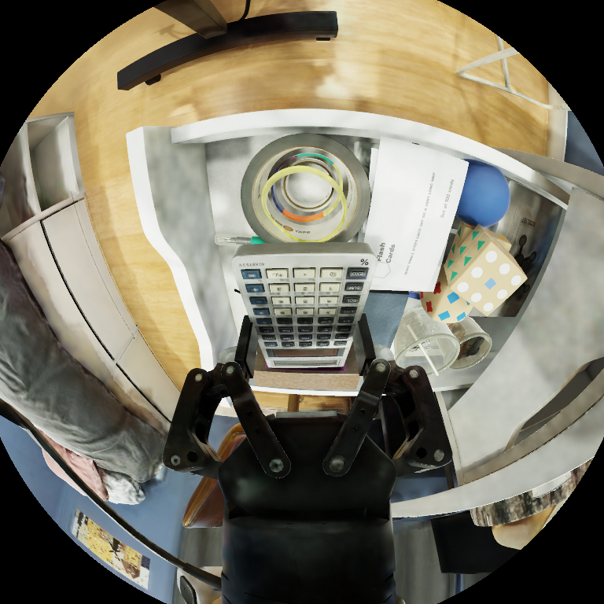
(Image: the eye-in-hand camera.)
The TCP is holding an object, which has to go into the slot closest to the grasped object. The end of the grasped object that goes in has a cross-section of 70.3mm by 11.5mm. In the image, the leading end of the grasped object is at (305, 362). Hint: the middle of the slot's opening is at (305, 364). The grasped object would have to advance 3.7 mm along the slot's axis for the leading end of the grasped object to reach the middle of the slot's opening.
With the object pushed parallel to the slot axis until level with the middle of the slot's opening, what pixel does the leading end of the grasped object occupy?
(305, 364)
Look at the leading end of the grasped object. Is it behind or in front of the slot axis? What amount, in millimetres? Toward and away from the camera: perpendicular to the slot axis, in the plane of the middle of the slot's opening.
behind, 0.2 mm
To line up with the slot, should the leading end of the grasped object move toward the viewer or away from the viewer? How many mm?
toward, 0.2 mm
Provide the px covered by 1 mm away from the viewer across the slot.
0.8
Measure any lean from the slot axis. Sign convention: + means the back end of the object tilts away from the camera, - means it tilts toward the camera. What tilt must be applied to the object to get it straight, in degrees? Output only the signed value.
+15
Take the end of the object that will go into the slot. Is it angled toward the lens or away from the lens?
Away from the lens
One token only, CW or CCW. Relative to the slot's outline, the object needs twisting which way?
CW
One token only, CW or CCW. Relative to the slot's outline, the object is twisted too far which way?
CCW
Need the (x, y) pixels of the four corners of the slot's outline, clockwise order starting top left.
(270, 358), (342, 360), (343, 370), (268, 368)
